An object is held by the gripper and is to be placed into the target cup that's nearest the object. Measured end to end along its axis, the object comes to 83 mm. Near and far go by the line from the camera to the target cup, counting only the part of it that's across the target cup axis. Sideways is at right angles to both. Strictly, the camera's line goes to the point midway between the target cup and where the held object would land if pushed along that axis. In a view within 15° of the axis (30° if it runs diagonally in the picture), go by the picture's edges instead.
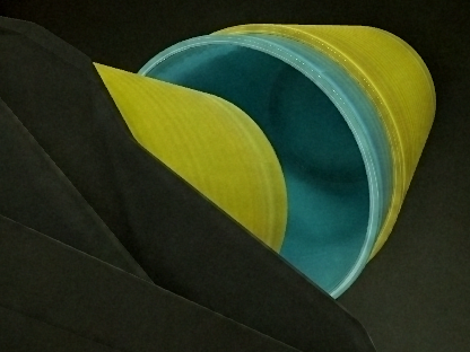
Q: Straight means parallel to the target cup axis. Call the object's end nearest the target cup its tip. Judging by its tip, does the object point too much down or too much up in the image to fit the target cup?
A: down
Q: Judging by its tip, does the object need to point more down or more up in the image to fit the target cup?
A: up
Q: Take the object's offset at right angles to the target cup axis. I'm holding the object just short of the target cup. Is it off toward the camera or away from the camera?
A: It's off away from the camera.
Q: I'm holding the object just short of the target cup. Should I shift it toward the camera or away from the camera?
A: I should shift it toward the camera.
